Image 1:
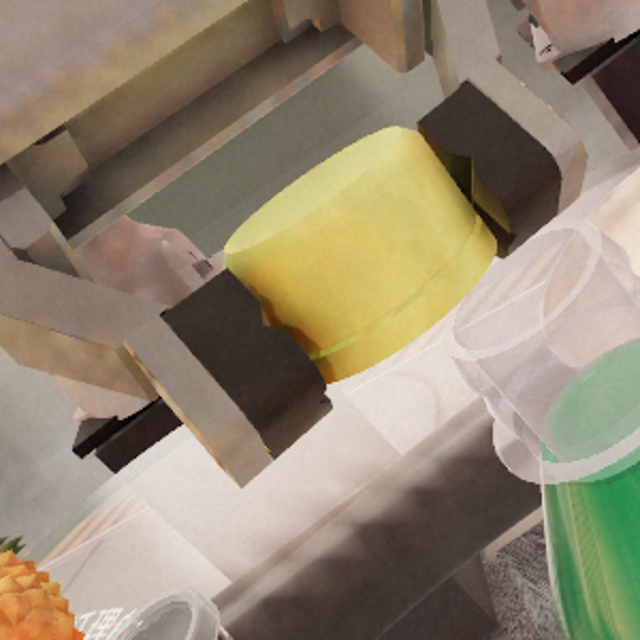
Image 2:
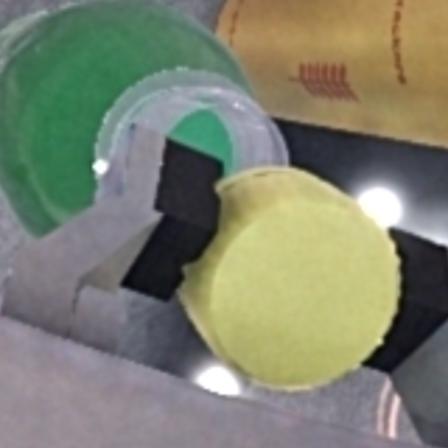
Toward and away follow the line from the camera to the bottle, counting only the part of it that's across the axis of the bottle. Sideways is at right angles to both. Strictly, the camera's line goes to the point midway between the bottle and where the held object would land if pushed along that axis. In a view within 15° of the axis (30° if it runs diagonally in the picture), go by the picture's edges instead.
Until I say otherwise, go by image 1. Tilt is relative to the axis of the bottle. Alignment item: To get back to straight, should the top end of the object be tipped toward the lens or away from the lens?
The top end should be tipped 6° toward the lens.

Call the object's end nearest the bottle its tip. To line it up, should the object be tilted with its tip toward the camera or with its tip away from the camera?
Tilt it 6° with its tip away from the camera.

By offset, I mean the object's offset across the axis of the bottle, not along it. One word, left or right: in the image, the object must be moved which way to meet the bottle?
right

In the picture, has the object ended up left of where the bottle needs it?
Yes

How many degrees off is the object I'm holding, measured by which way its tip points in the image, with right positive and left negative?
-5°

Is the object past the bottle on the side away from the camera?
Yes

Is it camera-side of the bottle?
No.

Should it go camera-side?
Yes.
